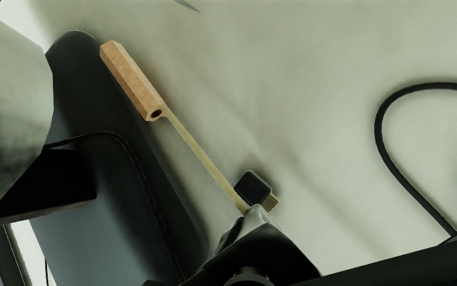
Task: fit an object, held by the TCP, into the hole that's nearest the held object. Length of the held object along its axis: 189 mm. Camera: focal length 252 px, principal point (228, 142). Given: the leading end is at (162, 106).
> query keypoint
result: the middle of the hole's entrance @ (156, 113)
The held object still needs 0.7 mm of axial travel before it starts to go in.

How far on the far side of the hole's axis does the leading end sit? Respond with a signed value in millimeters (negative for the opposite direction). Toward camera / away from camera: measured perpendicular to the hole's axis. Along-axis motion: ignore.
-4.9

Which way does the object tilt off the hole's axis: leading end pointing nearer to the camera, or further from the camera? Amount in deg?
6° further

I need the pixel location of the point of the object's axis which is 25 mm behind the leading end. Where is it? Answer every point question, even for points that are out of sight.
(184, 134)

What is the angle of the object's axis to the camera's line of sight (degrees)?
57

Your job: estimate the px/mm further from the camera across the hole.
0.7

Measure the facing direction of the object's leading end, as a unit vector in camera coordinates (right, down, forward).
[-0.62, -0.73, 0.31]

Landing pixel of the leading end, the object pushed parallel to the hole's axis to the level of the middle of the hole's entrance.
(162, 105)

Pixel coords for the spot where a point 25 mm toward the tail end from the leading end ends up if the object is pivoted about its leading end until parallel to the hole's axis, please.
(184, 136)

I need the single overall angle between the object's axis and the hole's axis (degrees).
6
